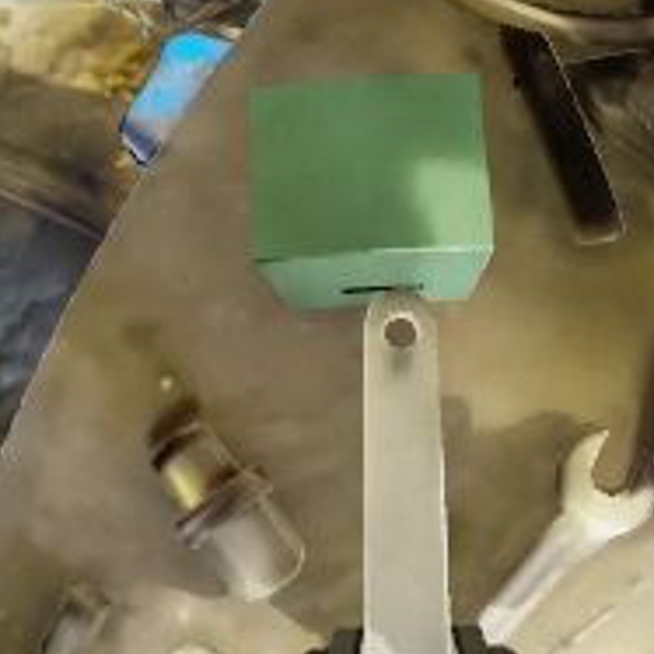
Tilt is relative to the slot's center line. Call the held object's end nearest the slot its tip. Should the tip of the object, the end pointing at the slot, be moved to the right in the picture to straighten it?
No

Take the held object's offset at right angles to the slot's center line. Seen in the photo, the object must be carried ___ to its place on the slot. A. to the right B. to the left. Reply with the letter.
B

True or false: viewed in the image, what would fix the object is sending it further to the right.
False
